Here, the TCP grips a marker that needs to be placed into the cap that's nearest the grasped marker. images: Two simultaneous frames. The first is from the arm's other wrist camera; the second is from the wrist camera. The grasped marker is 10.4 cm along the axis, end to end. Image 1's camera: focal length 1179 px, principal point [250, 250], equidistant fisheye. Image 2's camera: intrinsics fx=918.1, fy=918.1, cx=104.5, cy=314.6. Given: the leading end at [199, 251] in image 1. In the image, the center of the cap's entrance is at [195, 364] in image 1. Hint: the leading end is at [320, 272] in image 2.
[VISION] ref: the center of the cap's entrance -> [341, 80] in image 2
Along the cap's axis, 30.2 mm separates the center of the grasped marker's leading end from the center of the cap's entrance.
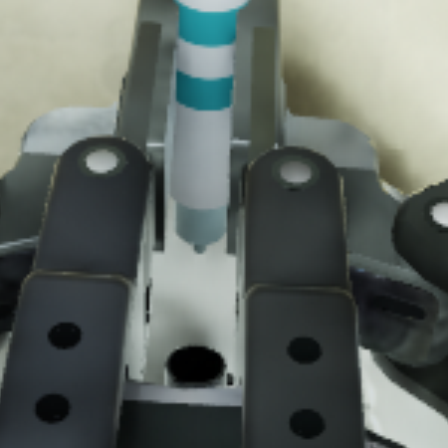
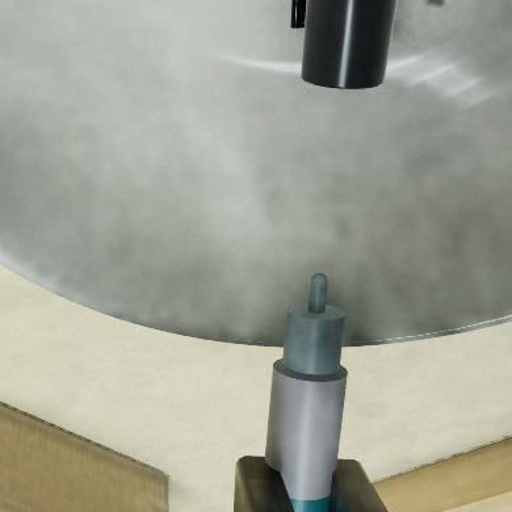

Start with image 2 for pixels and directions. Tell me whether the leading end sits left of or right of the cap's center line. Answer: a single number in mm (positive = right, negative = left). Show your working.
Leading end at [320, 272], cap at [341, 80]
Gap along the axis ≈ 30.2 mm
Pushed straight in, it lands at [342, 84]
Its miss has a component of 1.2 px right
Scale that way ≈ 6.9 px/mm
Offset = 1.2 / 6.9 = 0.2 mm
=> 0.2

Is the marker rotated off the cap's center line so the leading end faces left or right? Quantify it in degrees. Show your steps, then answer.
Leading end at [320, 272]
30 mm back along its center line: [303, 441]
If it were straight, that would be at [301, 427]
The difference has a component of 3.3 px right
At about 5.89 px/mm, that's 3.3 / 5.89 = 0.6 mm
Its rear end leans asin(0.6 / 30) = 1° that way, so its leading end points left
=> Left, 1°

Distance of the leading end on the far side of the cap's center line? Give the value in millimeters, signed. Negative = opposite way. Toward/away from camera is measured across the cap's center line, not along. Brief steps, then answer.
Image 2: leading end at [320, 272], cap at [341, 80]
Image 1: leading end at [199, 251], cap at [195, 364]
Let g be the gap along the axis, d the offset away from image 2's camera, and s the offset to the right in image 2
s ≈ 0.2 mm
In image 2 it looks 30.2 mm out along the axis: 0.98 g - 0.21 d = 30.2
In image 1 it looks 20.2 mm out along the axis: 0.74 g + 0.67 d - 0.13 s = 20.2
Solving: g = 30.1 mm, d = -3.1 mm
=> -3.1

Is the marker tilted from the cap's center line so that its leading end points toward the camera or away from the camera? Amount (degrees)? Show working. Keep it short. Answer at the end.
Leading end at [320, 272]
30 mm back along its center line: [303, 441]
If it were straight, that would be at [301, 427]
The difference has a component of 15.8 px toward the camera
At about 3.15 px/mm, that's 15.8 / 3.15 = 5.0 mm
Its rear end leans asin(5.0 / 30) = 10° that way, so its leading end points away from the camera
=> Away, 10°

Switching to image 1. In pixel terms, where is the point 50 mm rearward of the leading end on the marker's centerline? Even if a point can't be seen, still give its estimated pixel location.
[209, 23]

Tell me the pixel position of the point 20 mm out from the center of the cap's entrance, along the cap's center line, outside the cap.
[196, 285]

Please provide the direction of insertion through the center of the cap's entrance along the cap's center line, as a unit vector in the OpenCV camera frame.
[-0.04, 0.80, 0.60]

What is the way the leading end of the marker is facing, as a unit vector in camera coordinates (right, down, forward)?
[-0.06, 0.68, 0.73]

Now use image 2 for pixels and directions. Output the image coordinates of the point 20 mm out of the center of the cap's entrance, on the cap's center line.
[326, 206]

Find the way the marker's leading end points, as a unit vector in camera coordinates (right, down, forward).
[0.03, -0.96, -0.29]

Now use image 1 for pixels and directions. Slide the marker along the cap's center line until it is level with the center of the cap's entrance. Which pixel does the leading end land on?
[197, 375]
